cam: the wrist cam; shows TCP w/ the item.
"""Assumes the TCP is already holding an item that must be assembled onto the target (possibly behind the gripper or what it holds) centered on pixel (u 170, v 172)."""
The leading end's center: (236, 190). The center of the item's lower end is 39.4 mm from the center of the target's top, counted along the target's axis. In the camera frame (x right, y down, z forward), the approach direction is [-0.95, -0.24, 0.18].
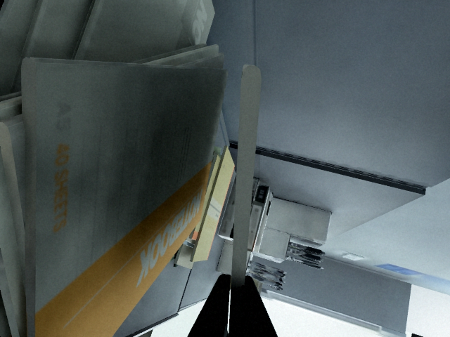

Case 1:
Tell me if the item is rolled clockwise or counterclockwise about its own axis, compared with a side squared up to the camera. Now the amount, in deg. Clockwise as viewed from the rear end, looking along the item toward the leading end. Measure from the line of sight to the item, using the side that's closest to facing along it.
Counterclockwise, 21°

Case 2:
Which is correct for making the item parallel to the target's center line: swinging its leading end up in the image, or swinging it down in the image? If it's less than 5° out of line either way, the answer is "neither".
Up

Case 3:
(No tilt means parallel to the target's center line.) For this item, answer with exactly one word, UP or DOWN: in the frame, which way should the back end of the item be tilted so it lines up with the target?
DOWN
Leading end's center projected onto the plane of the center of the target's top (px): (173, 173)
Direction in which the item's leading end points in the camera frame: [-1.00, -0.05, 0.04]
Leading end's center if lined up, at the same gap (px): (235, 189)

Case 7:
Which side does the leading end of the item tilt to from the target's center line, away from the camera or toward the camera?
Toward

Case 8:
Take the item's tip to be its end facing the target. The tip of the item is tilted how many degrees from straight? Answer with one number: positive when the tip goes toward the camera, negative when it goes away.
+7°

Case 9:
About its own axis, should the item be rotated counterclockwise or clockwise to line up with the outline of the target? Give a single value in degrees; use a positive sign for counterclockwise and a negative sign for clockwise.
0

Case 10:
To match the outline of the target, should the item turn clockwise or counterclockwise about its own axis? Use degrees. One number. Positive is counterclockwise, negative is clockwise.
0

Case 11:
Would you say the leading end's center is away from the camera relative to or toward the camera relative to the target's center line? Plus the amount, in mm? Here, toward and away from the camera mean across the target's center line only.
Away, 6 mm

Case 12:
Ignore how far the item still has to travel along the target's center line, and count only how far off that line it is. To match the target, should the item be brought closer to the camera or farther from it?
Closer
